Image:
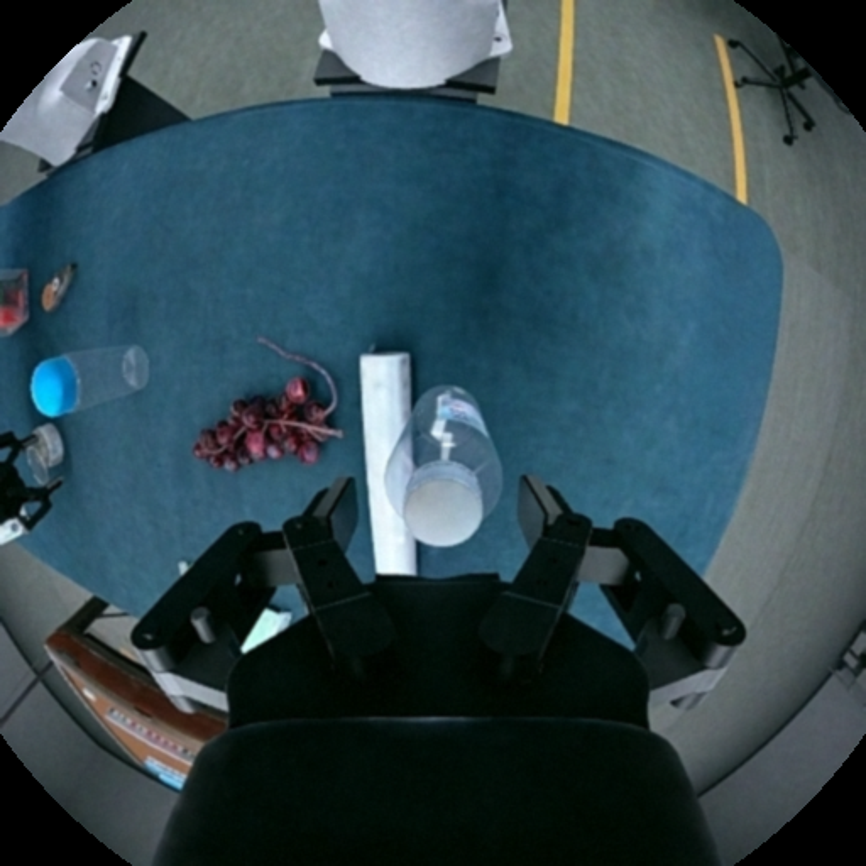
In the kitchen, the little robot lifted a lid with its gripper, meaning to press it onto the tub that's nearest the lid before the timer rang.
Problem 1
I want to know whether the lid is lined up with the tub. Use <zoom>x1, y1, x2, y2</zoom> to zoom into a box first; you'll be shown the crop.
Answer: <zoom>0, 390, 170, 560</zoom>
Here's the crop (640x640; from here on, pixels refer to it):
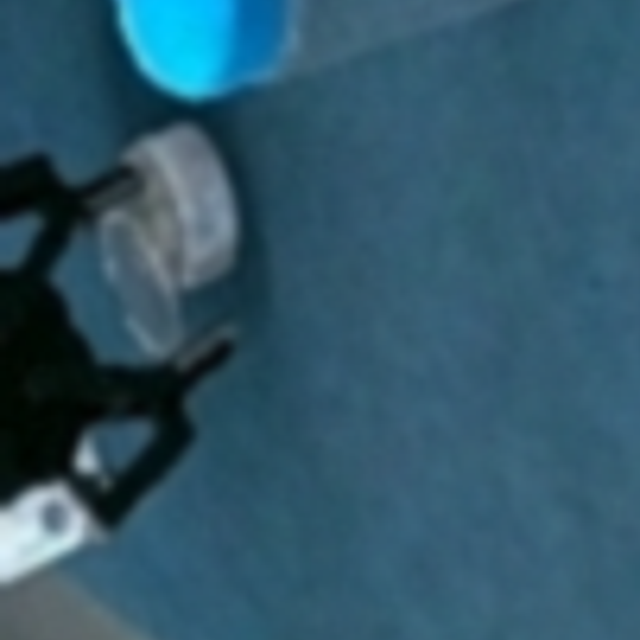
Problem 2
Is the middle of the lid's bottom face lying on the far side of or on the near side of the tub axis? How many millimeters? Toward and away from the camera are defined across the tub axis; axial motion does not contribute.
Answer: Can't tell exactly from this view: somewhere between 36.0 mm to the near side and 8.0 mm to the near side. I'd look again from closer, or from another side.
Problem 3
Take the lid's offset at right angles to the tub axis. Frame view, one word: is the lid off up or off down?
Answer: down
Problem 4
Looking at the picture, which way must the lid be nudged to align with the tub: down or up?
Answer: Up
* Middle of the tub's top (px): (146, 222)
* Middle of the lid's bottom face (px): (160, 272)
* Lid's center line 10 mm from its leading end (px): (142, 284)
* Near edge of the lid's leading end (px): (185, 262)
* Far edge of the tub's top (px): (124, 233)
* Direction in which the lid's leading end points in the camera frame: [0.03, -0.38, 0.92]
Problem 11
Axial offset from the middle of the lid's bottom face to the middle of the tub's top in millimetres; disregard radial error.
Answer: Unclear at this size: about 0 to 60 mm. A closer look would settle it.
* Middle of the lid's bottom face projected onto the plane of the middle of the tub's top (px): (171, 267)
